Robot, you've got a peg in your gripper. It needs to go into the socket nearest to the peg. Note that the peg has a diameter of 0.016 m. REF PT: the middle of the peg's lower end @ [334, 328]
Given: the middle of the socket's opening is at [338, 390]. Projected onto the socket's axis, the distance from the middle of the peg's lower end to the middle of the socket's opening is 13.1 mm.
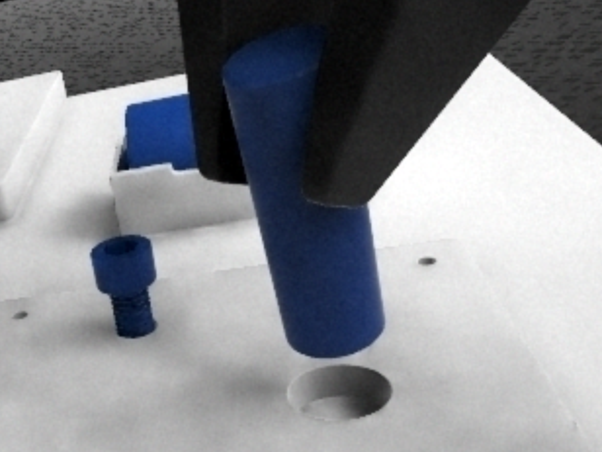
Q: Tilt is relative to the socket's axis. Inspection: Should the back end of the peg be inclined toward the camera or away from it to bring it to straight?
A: The back end should be inclined 10° away from the camera.
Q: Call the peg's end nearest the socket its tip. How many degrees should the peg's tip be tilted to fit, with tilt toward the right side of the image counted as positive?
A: -6°
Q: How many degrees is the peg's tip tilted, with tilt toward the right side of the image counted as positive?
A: 6°
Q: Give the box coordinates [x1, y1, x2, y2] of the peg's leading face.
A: [285, 297, 385, 360]
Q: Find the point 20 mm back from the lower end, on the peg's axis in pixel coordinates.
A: [315, 231]
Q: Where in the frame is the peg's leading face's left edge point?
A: [285, 335]
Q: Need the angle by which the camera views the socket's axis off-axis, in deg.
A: 56
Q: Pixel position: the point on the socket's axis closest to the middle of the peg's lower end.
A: [334, 326]
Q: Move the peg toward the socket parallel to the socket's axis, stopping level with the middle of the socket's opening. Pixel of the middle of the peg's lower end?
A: [338, 392]
